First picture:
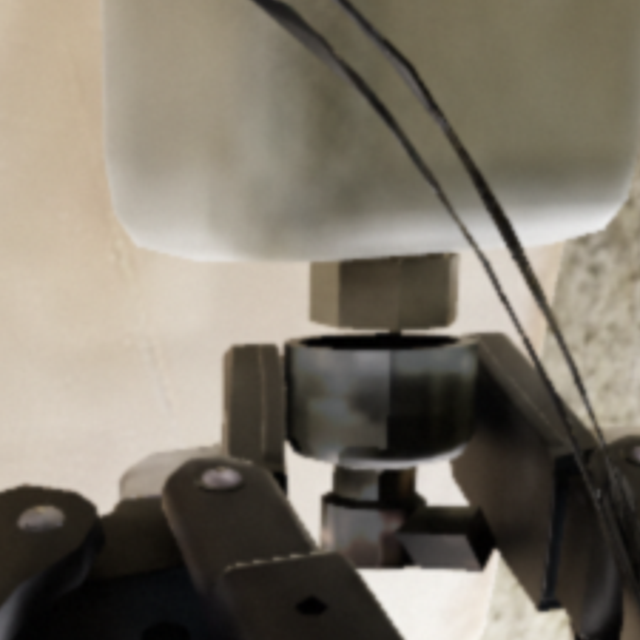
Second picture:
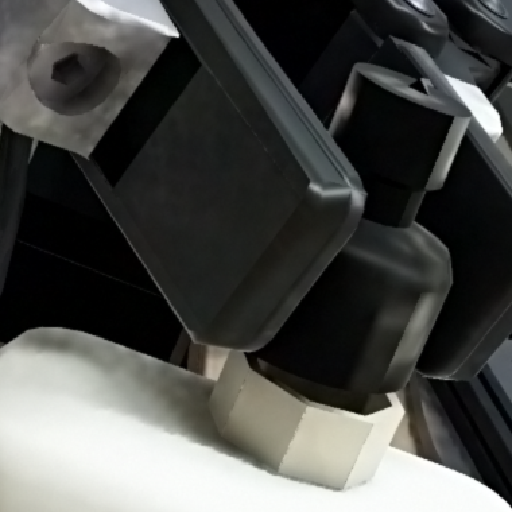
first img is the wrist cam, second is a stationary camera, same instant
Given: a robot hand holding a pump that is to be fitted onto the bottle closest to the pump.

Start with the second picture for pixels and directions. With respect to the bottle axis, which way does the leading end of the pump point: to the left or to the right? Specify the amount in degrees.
right, 1°
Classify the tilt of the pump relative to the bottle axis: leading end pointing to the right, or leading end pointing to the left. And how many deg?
right, 1°
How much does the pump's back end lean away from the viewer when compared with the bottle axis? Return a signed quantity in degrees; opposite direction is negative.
1
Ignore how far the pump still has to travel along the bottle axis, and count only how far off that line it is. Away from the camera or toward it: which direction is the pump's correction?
Toward the camera.
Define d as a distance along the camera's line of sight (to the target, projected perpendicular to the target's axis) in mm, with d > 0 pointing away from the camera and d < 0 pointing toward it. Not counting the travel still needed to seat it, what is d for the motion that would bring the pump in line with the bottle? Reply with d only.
-1
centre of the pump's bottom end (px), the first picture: (379, 337)
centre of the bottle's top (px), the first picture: (382, 320)
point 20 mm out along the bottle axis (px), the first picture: (377, 464)
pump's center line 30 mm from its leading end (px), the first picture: (371, 553)
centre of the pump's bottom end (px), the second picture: (307, 346)
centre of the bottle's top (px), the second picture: (321, 373)
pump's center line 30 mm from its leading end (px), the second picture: (414, 93)
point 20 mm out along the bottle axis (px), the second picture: (395, 211)
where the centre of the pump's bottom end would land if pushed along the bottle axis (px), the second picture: (301, 360)
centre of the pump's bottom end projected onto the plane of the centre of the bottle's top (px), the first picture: (379, 323)
